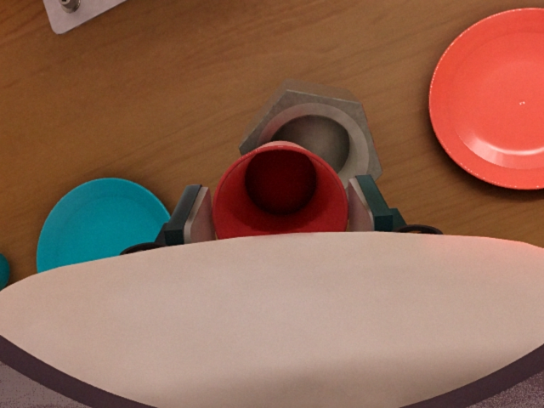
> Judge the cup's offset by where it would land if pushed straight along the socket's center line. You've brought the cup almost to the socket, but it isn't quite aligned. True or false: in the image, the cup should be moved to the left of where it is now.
False

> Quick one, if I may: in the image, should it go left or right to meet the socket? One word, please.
right

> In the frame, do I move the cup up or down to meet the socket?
up

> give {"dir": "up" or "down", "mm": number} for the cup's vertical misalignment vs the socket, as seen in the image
{"dir": "down", "mm": 6.1}

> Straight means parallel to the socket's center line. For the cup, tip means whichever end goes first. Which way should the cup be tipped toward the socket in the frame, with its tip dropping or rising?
rising

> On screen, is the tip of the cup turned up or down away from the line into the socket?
down
